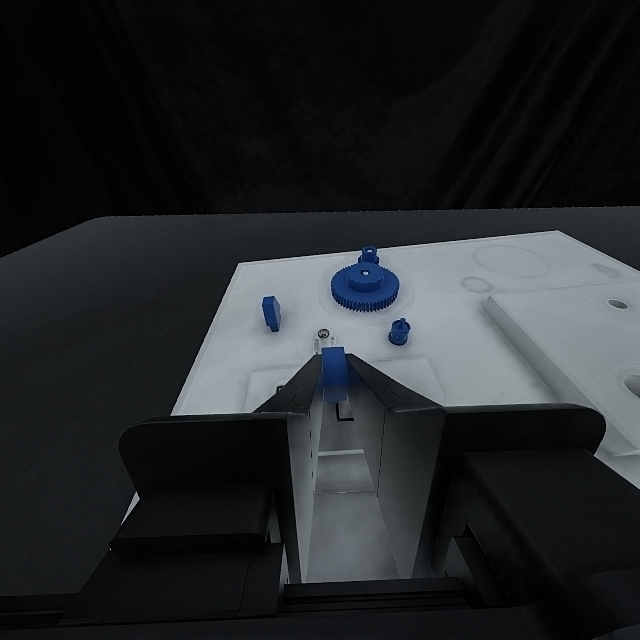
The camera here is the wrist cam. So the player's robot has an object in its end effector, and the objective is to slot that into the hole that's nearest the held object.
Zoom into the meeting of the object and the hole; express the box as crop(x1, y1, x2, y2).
crop(290, 330, 390, 430)
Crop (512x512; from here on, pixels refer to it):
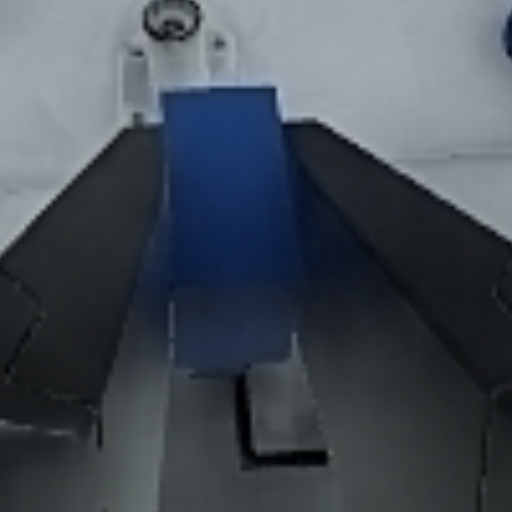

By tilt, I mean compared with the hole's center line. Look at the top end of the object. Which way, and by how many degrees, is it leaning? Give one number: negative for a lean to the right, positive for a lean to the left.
-5°

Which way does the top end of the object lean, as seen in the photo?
Right

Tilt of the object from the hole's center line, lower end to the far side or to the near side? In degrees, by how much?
1° to the far side

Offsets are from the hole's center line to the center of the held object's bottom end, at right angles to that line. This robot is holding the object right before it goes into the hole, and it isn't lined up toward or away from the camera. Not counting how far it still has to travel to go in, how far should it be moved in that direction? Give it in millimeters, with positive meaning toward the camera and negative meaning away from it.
+4.2 mm

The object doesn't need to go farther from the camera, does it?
No, it doesn't.

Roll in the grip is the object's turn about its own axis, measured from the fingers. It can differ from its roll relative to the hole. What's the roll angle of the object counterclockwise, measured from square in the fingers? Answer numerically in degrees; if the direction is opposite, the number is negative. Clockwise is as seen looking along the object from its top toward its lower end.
1
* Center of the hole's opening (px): (292, 357)
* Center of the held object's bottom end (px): (218, 302)
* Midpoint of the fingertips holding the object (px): (211, 171)
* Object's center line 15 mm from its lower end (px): (223, 238)
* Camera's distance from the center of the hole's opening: 12.9 cm
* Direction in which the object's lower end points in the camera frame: [0.01, 0.68, 0.73]
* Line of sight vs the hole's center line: 22°
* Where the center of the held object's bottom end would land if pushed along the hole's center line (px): (220, 322)
